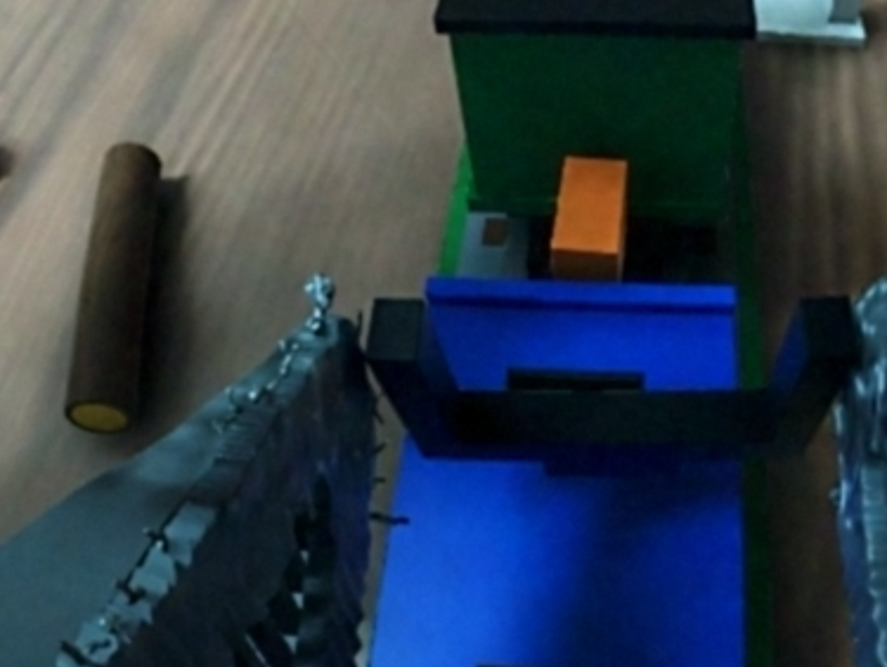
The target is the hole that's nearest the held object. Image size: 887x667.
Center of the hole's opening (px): [573, 400]
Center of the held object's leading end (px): [613, 456]
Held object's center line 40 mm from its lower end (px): [611, 342]
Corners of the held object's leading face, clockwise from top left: [549, 434], [676, 433], [678, 478], [548, 479]
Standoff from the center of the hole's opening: 10.8 mm
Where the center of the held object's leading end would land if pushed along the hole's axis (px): [612, 482]
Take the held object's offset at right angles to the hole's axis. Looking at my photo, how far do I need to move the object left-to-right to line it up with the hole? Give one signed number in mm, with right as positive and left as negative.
-6.1 mm
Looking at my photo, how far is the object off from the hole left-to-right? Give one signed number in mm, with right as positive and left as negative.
+6.1 mm
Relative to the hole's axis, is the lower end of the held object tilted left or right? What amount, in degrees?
Right, 0.8°
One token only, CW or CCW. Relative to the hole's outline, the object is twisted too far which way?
CCW
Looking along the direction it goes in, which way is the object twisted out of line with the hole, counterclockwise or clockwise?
It's twisted 2.2° counterclockwise out of line.
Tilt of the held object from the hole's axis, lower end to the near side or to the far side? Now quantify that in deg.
Far side, 4.2°
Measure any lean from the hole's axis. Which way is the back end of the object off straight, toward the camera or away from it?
Toward the camera, by 4.2°.
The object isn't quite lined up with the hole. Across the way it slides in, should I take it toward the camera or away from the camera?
away
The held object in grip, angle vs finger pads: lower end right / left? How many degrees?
Right, 0.6°
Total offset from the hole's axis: 16.3 mm
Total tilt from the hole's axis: 4.3°
